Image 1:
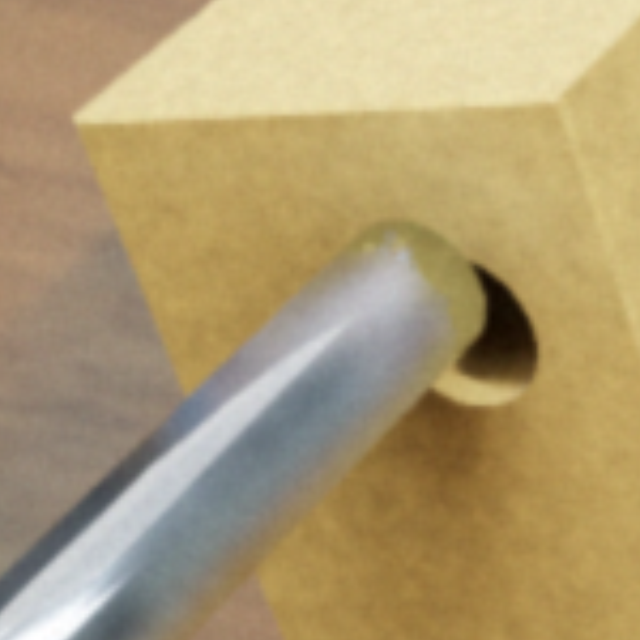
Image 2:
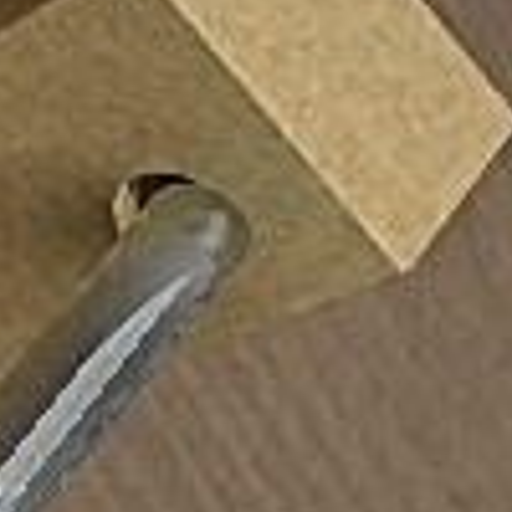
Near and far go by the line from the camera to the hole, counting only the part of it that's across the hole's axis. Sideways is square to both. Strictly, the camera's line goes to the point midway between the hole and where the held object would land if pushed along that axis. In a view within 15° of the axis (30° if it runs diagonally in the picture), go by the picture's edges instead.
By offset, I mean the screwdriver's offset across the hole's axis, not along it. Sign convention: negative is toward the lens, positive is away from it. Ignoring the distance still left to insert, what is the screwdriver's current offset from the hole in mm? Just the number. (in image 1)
-2.5
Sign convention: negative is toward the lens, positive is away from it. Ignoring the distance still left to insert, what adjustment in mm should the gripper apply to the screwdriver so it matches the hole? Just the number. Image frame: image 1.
2.5
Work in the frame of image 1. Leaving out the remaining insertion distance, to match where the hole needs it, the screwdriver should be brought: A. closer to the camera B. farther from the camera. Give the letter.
B
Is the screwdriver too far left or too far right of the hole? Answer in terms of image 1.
left
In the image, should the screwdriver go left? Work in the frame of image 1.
No
